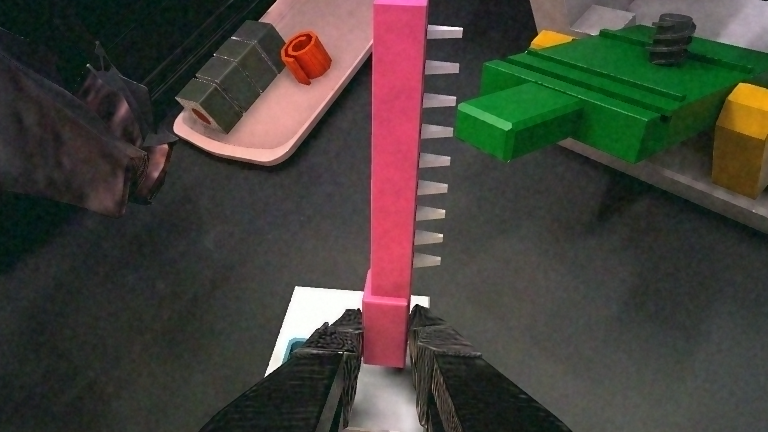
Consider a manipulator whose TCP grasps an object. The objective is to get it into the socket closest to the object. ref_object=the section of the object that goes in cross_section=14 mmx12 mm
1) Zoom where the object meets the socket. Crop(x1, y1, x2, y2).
crop(240, 132, 540, 432)
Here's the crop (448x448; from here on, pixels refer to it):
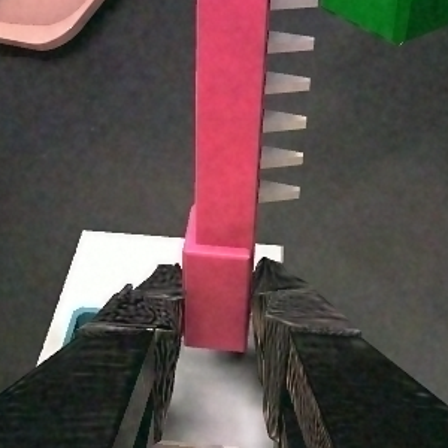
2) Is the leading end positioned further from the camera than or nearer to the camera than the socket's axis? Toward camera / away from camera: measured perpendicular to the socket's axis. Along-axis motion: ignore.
Nearer
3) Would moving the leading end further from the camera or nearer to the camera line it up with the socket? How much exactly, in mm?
Further, 6 mm
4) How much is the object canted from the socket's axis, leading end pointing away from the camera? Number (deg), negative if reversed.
-1
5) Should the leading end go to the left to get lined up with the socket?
Yes
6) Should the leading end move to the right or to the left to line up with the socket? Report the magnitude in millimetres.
Left, 22 mm
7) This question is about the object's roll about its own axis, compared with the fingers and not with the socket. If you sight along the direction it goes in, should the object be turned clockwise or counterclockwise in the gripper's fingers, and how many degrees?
Counterclockwise, 5 degrees
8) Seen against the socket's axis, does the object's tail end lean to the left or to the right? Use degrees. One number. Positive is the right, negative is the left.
0
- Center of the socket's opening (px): (107, 347)
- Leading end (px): (218, 324)
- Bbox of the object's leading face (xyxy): [181, 295, 251, 356]
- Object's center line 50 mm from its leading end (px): (224, 99)
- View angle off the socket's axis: 41 deg
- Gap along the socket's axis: 12 mm
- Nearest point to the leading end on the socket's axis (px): (104, 306)
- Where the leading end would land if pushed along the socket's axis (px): (216, 365)
